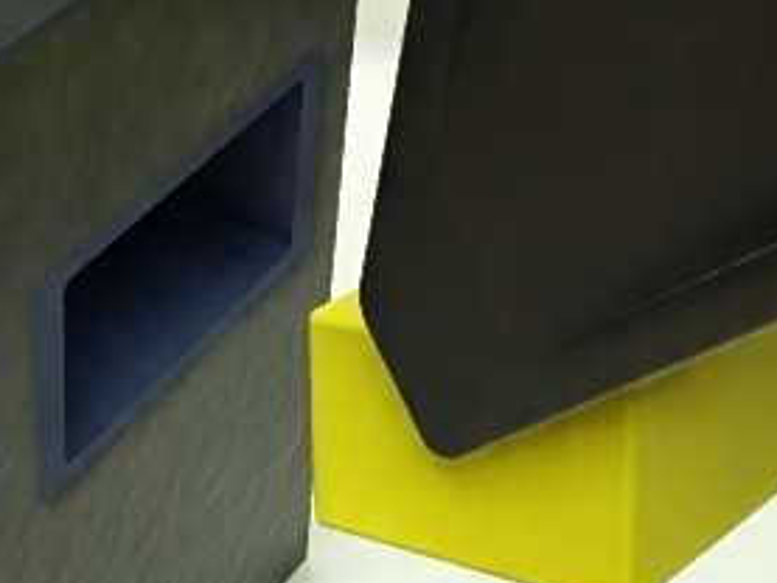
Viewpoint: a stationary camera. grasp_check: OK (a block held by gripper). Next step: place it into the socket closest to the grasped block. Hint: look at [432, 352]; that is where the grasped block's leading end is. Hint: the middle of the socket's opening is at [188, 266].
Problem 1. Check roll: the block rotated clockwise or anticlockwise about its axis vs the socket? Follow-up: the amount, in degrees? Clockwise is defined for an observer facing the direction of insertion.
13° clockwise
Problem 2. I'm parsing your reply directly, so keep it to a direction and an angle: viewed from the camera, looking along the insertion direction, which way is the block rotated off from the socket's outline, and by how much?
clockwise 13°
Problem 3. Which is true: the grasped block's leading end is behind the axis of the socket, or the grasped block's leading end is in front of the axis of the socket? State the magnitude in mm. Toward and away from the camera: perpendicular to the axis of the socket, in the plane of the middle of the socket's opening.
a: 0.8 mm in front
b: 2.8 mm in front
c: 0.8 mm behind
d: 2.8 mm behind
d
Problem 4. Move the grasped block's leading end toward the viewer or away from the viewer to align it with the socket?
toward
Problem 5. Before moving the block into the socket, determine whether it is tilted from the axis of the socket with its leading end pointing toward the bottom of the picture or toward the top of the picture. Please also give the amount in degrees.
8° down
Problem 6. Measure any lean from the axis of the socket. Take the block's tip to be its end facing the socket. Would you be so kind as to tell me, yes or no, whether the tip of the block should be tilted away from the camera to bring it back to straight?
No
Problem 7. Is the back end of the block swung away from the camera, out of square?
No
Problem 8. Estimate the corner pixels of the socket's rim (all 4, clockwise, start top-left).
[62, 284], [304, 76], [290, 250], [64, 468]
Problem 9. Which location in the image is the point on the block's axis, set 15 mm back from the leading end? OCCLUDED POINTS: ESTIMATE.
[613, 394]
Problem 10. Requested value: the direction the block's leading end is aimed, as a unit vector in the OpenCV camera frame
[-0.82, -0.20, 0.54]
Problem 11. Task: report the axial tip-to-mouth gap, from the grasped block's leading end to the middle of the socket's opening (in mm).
19.4
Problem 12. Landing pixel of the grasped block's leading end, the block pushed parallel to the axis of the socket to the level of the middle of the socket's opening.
[208, 257]
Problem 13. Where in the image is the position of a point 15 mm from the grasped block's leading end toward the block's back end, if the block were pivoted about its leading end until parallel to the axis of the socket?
[618, 431]
